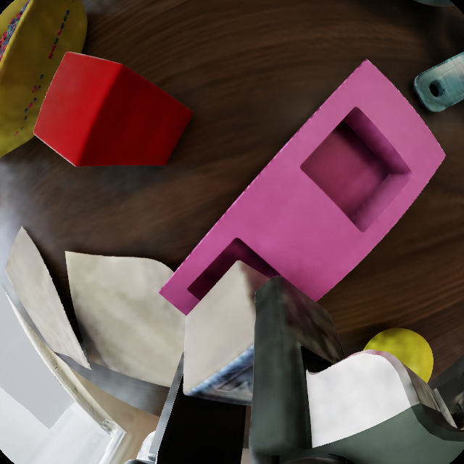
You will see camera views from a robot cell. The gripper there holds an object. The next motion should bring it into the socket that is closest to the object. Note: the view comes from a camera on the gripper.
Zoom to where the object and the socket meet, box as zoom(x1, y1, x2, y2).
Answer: zoom(180, 190, 390, 400)
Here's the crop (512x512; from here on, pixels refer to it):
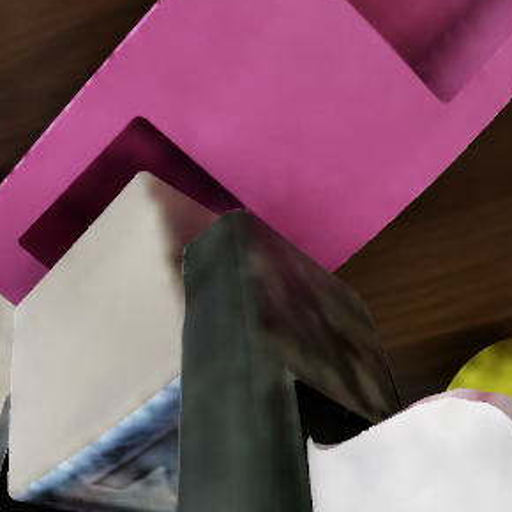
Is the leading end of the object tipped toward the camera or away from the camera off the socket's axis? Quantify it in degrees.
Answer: 6° toward
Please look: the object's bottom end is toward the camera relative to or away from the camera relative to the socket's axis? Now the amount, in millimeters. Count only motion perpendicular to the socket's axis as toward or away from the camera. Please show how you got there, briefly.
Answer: Leading end at (158, 287), socket at (152, 249)
Gap along the axis ≈ 7.1 mm
Pushed straight in, it lands at (164, 259)
Its miss has a component of 7.3 px away from the camera
Scale that way ≈ 5.79 px/mm
Offset = 7.3 / 5.79 = 1.3 mm
So: 1.3 mm away
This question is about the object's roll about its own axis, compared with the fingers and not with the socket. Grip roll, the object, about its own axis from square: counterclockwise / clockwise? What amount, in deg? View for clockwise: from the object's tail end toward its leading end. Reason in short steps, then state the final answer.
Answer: Across its leading end, its midline runs from (98, 344) to (227, 217)
Square in the fingers, that would run from (97, 344) to (228, 218)
So it's rolled about 1° counterclockwise
So: 1° counterclockwise
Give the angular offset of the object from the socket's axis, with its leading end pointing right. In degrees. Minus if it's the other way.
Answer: -18
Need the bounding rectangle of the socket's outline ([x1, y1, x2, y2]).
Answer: [15, 110, 297, 356]
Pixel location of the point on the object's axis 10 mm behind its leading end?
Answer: (174, 342)
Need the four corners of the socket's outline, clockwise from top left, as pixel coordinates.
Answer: (137, 110), (297, 250), (163, 356), (15, 242)
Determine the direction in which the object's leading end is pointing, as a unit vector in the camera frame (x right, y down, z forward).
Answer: [-0.14, -0.39, 0.91]
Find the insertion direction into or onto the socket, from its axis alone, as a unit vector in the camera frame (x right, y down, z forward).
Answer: [0.16, -0.26, 0.95]
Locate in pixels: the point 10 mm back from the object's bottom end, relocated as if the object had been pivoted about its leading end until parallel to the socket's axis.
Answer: (149, 334)
